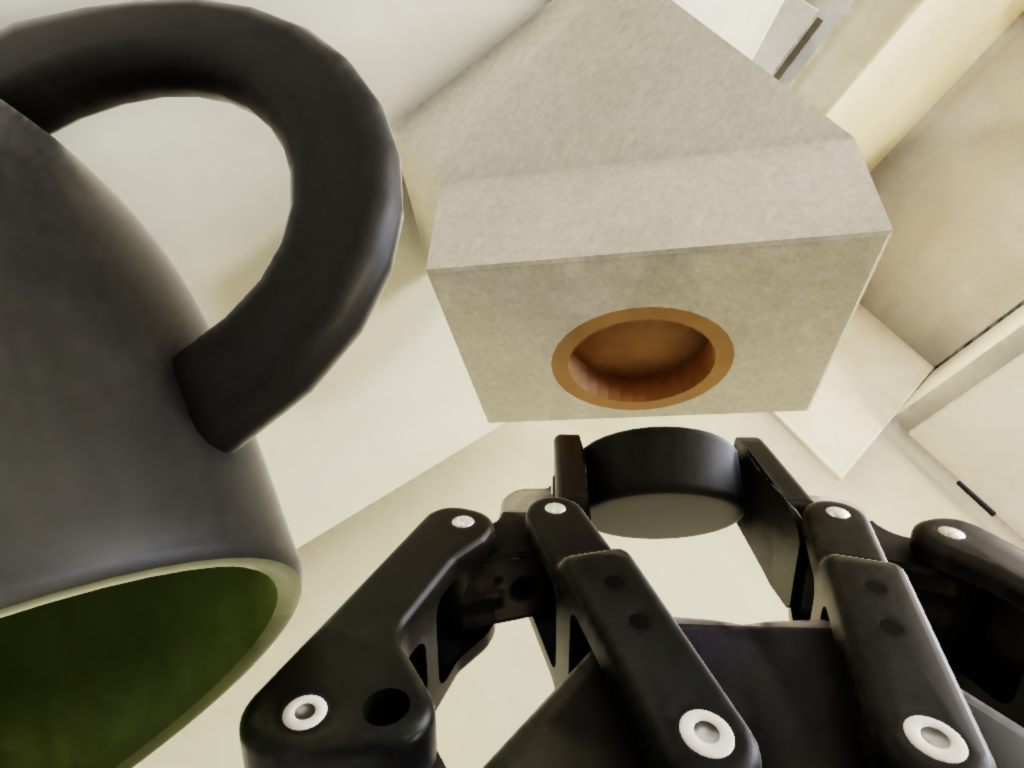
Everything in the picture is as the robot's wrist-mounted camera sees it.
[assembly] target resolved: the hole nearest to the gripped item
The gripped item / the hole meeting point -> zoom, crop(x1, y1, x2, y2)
crop(480, 230, 800, 550)
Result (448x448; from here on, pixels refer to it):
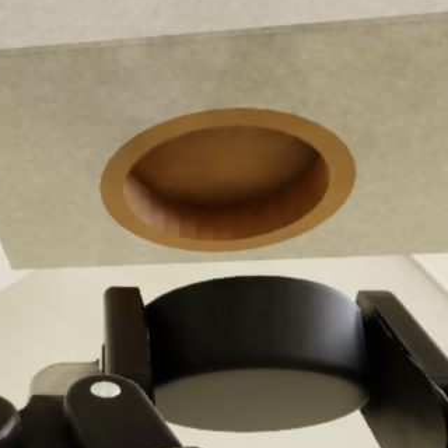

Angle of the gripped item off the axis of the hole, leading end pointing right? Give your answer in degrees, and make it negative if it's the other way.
0

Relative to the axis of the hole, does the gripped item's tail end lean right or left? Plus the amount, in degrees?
0 degrees

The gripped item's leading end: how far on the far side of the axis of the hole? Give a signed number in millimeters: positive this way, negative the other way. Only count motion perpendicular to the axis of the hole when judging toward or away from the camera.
0

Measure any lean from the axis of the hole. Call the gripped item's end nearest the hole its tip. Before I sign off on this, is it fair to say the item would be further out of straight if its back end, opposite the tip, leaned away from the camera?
Yes

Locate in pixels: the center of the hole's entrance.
(224,188)

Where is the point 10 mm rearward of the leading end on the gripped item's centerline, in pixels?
(248,367)

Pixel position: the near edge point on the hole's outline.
(219,125)

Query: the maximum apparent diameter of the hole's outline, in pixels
206 px

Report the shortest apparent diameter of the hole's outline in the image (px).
115 px

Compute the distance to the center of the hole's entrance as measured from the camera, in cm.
18.7 cm

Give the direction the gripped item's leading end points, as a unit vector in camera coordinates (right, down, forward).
[0.04, -0.87, 0.49]

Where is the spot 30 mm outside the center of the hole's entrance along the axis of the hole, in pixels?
(234,313)

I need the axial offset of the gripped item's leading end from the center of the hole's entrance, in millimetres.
31 mm

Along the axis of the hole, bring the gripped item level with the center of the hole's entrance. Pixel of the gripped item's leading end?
(233,187)

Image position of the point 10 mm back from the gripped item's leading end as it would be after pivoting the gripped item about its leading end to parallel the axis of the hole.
(248,366)
